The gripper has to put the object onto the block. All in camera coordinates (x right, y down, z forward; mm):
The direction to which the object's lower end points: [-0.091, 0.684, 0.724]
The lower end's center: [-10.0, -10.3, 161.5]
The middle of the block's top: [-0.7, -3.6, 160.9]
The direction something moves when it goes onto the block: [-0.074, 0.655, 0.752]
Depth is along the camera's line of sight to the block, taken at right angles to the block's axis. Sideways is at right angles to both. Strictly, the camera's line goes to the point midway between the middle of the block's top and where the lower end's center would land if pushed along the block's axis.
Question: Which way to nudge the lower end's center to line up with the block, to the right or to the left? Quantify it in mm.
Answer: 9.8 mm right
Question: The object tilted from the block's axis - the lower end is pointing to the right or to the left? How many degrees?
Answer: 1° left
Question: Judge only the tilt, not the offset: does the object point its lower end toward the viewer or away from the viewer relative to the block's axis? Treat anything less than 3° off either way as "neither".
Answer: neither
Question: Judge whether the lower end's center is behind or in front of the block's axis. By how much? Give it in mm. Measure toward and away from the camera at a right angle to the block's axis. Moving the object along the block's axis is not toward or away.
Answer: 5.2 mm behind
